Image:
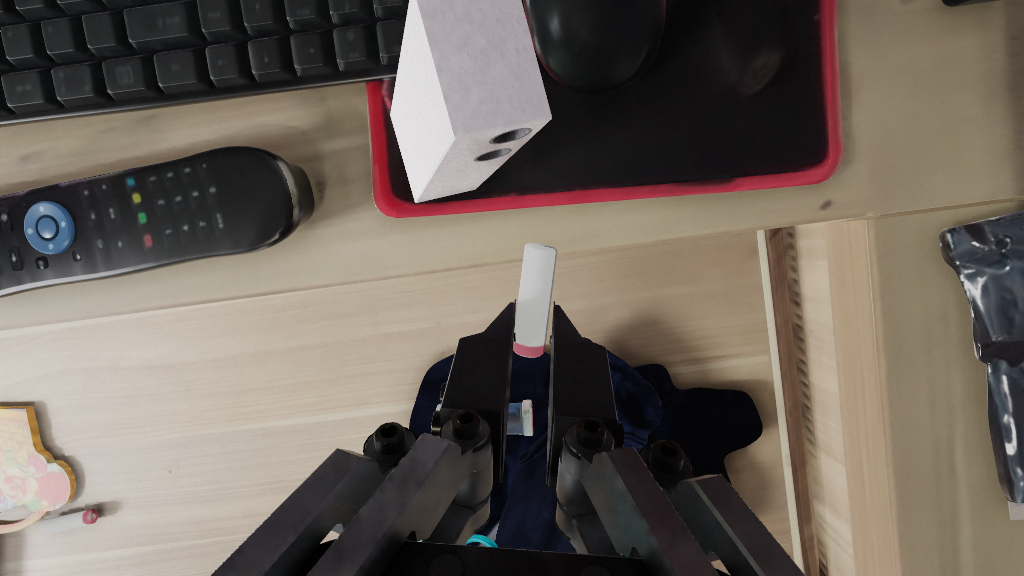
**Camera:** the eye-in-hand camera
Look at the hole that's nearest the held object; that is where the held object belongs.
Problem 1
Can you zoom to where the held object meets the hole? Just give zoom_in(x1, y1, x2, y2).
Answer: zoom_in(390, 80, 700, 390)
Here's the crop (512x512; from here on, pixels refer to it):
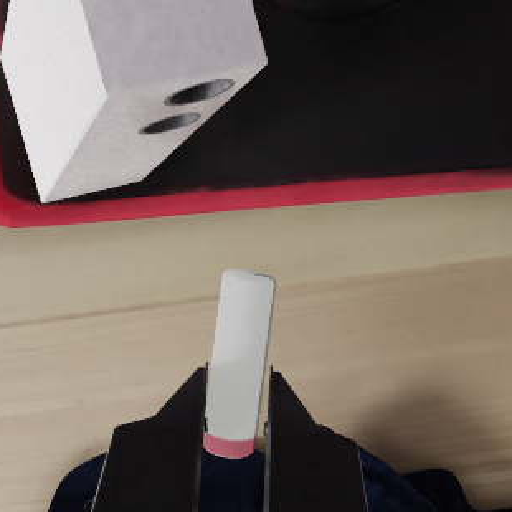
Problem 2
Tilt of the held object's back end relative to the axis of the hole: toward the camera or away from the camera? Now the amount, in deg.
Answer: 0 deg
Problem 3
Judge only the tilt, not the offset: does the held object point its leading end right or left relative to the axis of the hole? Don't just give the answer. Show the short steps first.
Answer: Leading end at (250, 270)
30 mm back along its center line: (229, 432)
If it were straight, that would be at (292, 428)
The difference has a component of 61.4 px left
At about 5.42 px/mm, that's 61.4 / 5.42 = 11.3 mm
Its back end leans asin(11.3 / 30) = 22° that way, so its leading end points right
Answer: Right
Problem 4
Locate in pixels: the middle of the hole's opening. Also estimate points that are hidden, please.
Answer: (199, 93)
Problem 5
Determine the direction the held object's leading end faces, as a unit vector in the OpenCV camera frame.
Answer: [0.12, -0.99, -0.10]
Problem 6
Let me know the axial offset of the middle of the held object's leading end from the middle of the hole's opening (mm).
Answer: 32.9
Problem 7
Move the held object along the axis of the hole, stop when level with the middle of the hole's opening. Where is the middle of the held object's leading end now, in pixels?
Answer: (202, 92)
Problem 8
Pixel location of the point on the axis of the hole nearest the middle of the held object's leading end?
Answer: (247, 271)
